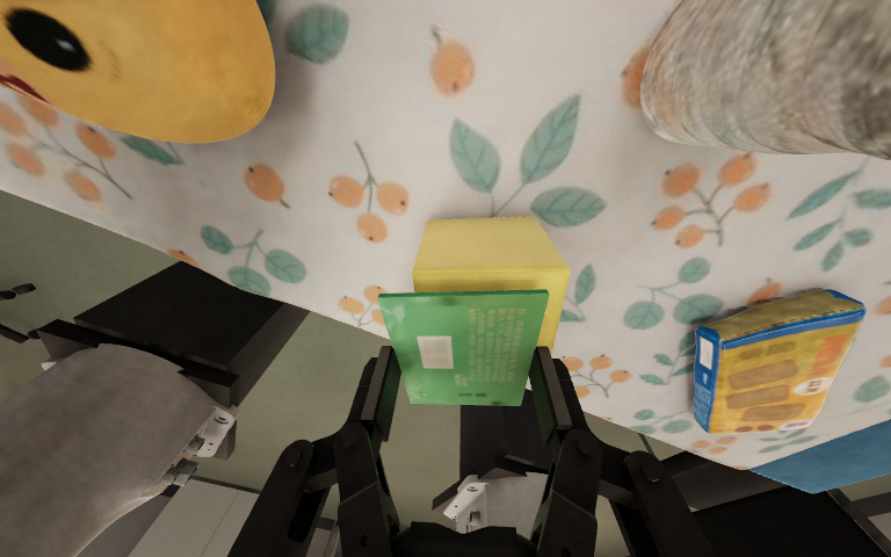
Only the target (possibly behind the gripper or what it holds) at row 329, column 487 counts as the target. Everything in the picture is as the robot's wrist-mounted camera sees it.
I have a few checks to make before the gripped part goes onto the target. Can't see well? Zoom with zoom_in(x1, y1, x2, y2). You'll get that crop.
zoom_in(250, 190, 580, 520)
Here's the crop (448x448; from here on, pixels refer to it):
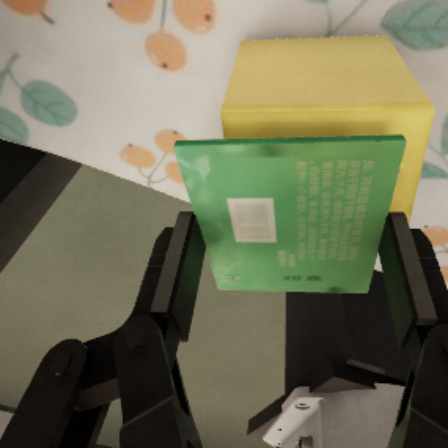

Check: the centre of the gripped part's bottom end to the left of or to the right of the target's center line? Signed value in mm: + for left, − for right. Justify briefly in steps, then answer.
Leading end at x=289, y=227, target at x=322, y=189
Gap along the axis ≈ 8.0 mm
Pushed straight on, it lands at x=289, y=211
Its miss has a component of 34.2 px left
Scale that way ≈ 2.57 px/mm
Offset = 34.2 / 2.57 = 13.3 mm
=> 13.3

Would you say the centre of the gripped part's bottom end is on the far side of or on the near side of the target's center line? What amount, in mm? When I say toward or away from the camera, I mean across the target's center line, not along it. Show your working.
Leading end at x=289, y=227, target at x=322, y=189
Gap along the axis ≈ 8.0 mm
Pushed straight on, it lands at x=289, y=211
Its miss has a component of 20.5 px to the far side
Scale that way ≈ 1.84 px/mm
Offset = 20.5 / 1.84 = 11.1 mm
=> 11.1 mm to the far side

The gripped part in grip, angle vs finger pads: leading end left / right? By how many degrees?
Unclear from this view: probably between 11° left and 35° right. A closer look or another angle would help.

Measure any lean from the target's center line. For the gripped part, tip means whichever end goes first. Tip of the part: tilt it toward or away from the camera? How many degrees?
Away, 7°

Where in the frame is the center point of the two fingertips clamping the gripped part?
x=289, y=225

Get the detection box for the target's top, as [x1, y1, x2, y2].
[218, 108, 438, 250]

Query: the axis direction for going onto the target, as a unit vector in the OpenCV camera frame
[0.06, -0.54, 0.84]

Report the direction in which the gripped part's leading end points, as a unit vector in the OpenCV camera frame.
[0.05, -0.64, 0.76]

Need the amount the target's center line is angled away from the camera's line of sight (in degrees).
44
